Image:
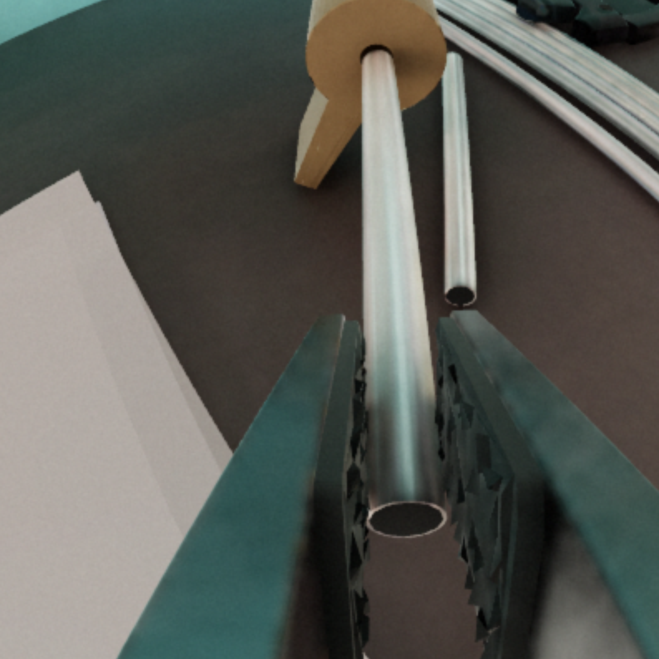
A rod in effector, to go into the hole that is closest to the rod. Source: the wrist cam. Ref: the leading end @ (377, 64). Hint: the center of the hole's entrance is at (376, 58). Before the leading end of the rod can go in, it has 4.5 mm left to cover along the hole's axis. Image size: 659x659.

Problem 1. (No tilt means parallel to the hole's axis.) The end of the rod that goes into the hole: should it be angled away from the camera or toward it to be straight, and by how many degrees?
Toward the camera, 9°
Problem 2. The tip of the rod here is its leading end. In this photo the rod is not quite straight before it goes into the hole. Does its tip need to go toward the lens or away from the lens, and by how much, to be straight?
Toward the lens, 9°
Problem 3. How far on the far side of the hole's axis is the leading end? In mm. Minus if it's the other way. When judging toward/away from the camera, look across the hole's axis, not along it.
0.2
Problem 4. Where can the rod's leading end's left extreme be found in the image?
(361, 65)
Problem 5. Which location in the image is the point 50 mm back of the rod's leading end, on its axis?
(381, 120)
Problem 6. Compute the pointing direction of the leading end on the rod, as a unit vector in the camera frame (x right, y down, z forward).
[-0.02, -0.76, 0.65]
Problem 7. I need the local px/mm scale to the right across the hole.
2.7
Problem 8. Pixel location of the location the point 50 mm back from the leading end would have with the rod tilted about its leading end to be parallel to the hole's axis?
(383, 141)
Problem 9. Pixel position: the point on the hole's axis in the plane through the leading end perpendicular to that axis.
(376, 63)
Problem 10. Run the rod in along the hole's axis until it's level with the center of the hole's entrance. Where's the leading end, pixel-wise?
(377, 58)
